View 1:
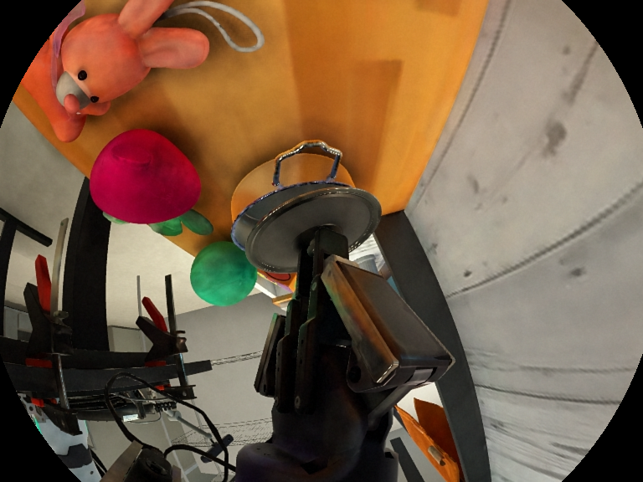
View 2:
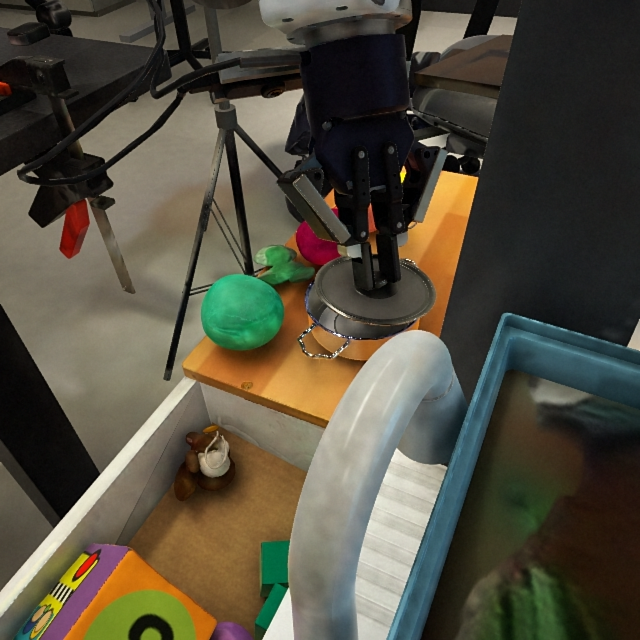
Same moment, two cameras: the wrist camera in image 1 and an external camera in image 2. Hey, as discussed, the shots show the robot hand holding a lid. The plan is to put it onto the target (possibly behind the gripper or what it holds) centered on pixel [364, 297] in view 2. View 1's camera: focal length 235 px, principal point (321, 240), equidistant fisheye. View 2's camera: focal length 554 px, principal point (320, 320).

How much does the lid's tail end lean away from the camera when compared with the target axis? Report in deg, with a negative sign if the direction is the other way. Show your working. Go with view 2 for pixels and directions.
Leading end at (374, 288)
10 mm back along its center line: (376, 278)
If it were straight, that would be at (375, 278)
The difference has a component of 0.6 px farther from the camera
At about 0.78 px/mm, that's 0.6 / 0.78 = 0.8 mm
Its tail end leans asin(0.8 / 10) = 5° that way, so its leading end points closer to the camera
So: +5
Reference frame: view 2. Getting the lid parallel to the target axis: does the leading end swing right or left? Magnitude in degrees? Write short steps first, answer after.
Leading end at (374, 288)
10 mm back along its center line: (376, 278)
If it were straight, that would be at (375, 278)
The difference has a component of 1.1 px right
At about 1.25 px/mm, that's 1.1 / 1.25 = 0.9 mm
Its tail end leans asin(0.9 / 10) = 5° that way, so its leading end points left
So: 5° right
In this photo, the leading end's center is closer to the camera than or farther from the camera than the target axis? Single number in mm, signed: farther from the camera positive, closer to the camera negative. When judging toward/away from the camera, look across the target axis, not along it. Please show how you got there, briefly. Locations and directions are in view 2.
View 2: leading end at (374, 288), target at (364, 297)
View 1: leading end at (315, 236), target at (300, 226)
Let g be the gap along the axis, d the offset away from view 2's camera, and s the offset to the right in view 2
s ≈ 8.5 mm
In view 2 it looks 7.7 mm out along the axis: 0.76 g + 0.65 d - 0.01 s = 7.7
In view 1 it looks 9.5 mm out along the axis: 0.89 g - 0.42 d - 0.16 s = 9.5
Solving: g = 11.5 mm, d = -1.5 mm
So: -1.5
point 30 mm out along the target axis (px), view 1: (311, 265)
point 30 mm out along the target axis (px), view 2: (364, 268)
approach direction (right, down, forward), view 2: [0.03, 0.73, 0.68]
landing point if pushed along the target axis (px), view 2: (374, 299)
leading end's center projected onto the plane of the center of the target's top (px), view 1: (311, 222)
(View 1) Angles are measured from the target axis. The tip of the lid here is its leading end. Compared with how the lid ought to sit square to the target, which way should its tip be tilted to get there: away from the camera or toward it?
Toward it
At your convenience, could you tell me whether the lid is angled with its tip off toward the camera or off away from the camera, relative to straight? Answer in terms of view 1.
Away
